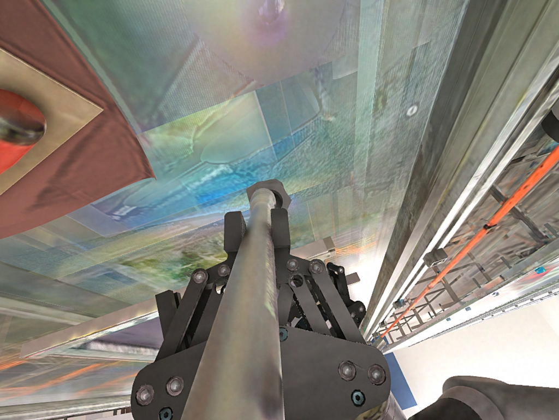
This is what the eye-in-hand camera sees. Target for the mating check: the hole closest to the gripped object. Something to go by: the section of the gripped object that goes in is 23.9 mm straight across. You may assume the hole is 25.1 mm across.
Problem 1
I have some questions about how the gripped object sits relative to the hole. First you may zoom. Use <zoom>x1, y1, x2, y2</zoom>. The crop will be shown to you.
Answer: <zoom>230, 130, 330, 230</zoom>
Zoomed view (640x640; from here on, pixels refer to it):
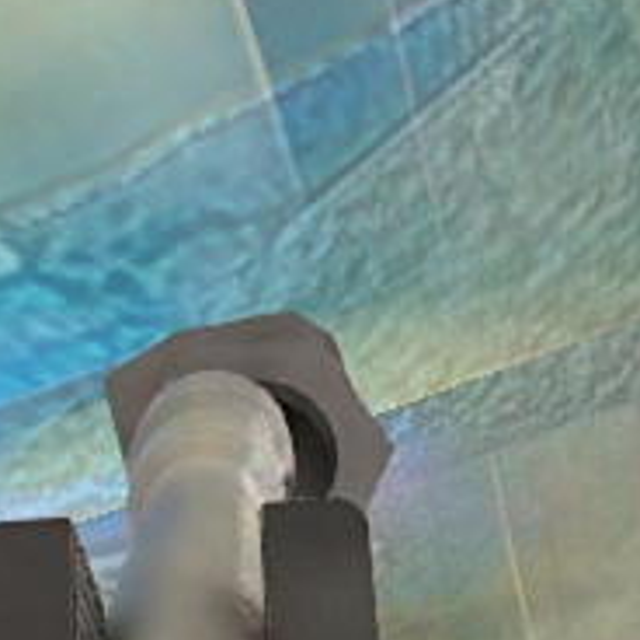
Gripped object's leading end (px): (214, 445)
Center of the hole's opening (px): (260, 457)
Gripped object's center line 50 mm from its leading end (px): (207, 503)
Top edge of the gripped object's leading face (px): (214, 368)
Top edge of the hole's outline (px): (260, 379)
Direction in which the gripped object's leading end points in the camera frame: [-0.04, -0.19, 0.98]
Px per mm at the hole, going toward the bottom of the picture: 6.1
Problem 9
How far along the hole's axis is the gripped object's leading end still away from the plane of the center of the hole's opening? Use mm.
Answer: Can't tell exactly from nearly end-on: probably 0 to 27 mm. A side view would settle it.
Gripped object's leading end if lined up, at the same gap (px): (261, 451)
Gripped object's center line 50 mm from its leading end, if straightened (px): (217, 380)
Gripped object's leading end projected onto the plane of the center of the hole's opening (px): (213, 451)
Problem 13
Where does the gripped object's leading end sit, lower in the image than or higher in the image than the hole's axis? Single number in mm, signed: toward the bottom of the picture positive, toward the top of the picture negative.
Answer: -0.9
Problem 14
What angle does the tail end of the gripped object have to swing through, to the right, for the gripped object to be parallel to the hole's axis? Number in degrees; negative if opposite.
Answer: 1.3
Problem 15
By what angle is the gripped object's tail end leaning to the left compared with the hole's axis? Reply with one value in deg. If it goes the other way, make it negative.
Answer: 1.3
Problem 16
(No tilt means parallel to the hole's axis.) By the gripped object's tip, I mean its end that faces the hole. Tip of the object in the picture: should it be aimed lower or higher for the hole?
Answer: lower
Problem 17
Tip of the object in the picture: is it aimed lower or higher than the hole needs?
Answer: higher
